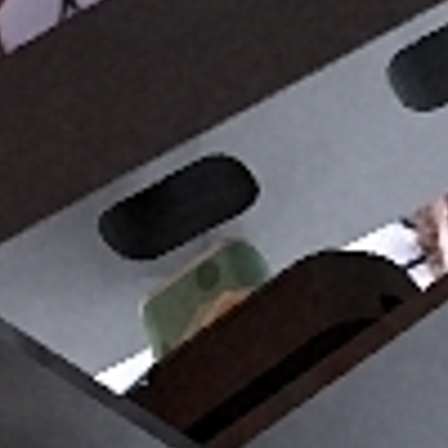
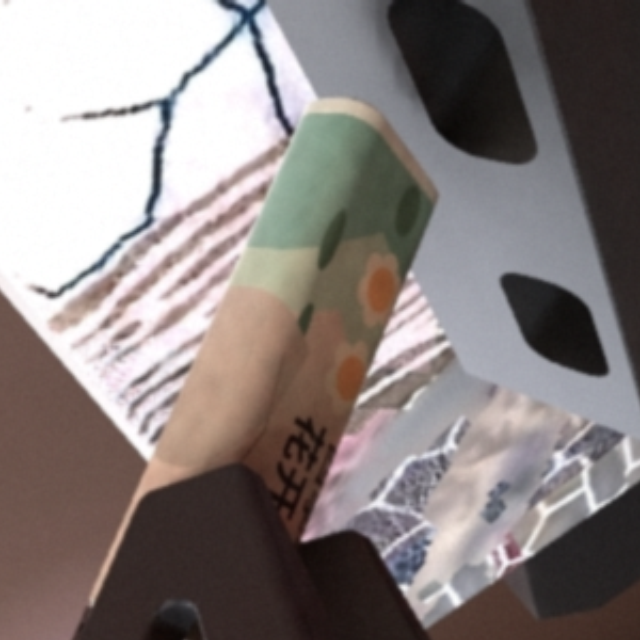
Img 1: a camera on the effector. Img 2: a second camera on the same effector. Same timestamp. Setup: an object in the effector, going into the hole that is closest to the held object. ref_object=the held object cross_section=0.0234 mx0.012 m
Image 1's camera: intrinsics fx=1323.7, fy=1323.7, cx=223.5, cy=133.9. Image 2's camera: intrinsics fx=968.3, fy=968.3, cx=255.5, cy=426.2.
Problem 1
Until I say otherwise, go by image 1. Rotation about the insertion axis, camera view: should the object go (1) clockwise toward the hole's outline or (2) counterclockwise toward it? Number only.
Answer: 1
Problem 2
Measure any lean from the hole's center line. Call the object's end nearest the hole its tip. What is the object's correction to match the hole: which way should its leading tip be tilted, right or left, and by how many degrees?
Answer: Right, 3 degrees
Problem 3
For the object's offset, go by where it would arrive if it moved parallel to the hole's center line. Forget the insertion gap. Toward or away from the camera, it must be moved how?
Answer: Toward the camera
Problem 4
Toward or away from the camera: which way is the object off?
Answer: Away from the camera
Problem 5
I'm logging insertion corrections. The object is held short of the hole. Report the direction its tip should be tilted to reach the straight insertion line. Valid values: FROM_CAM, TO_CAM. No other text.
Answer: TO_CAM
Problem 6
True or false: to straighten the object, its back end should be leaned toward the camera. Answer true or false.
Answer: false
